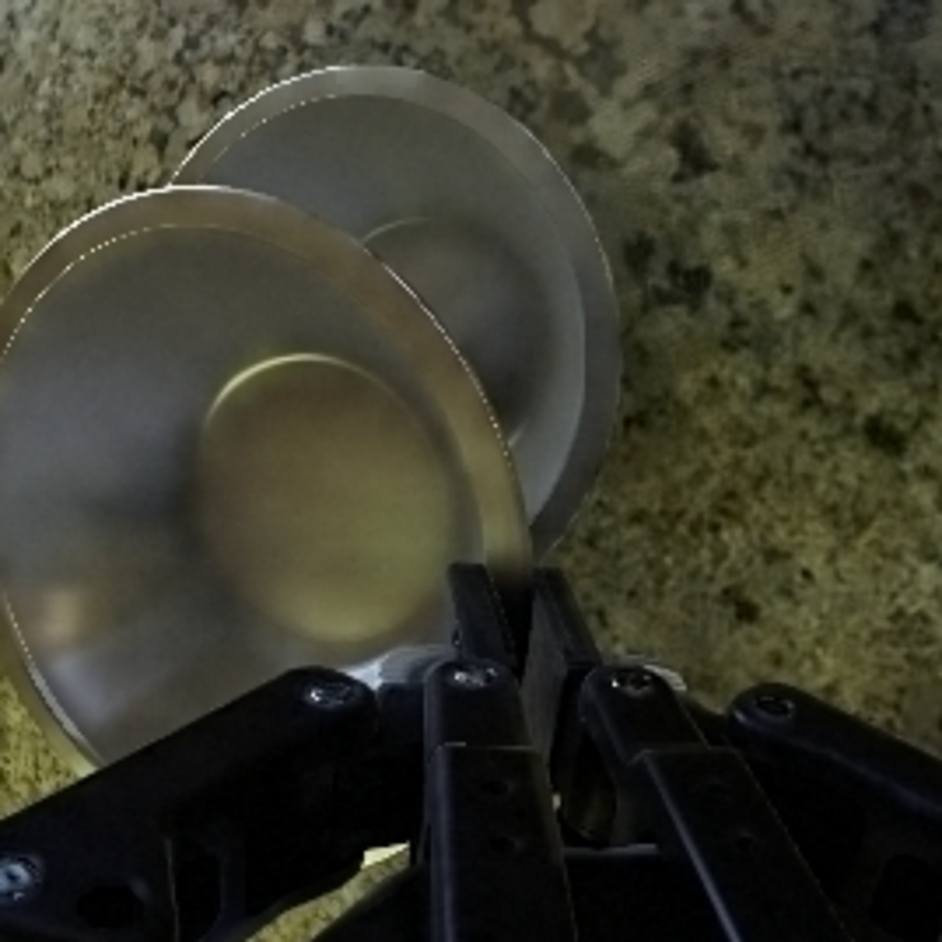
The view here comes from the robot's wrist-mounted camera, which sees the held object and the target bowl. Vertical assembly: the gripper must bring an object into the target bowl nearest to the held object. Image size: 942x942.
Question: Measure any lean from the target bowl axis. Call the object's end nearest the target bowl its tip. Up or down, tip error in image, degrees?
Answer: Up 2°

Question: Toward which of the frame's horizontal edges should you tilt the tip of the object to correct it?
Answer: Toward the bottom edge

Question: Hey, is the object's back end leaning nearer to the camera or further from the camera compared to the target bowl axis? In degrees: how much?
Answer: 0°

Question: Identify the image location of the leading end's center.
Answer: [317, 506]

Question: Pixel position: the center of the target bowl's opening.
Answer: [336, 351]

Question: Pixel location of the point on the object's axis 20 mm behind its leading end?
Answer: [267, 525]

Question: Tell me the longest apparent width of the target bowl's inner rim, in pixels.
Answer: 512 px

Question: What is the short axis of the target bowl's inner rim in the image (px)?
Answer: 439 px

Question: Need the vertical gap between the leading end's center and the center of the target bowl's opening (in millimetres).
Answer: 17 mm

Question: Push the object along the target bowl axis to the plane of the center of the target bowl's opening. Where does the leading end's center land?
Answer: [354, 494]
